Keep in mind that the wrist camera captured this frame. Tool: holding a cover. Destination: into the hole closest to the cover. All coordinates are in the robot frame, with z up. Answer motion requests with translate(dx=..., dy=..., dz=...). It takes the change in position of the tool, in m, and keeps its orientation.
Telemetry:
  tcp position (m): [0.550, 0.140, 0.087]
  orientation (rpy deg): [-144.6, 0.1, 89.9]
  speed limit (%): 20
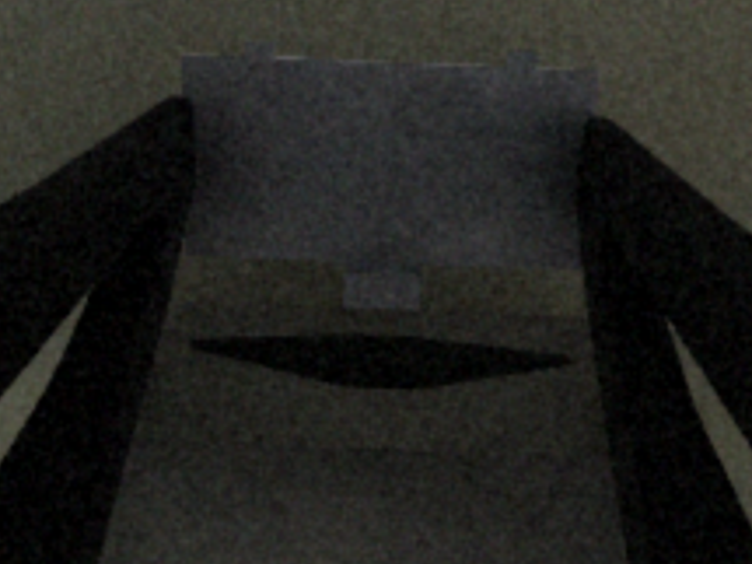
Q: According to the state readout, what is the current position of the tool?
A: [0.550, 0.140, 0.087]
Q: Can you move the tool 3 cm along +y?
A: translate(dx=0.000, dy=0.030, dz=0.000)
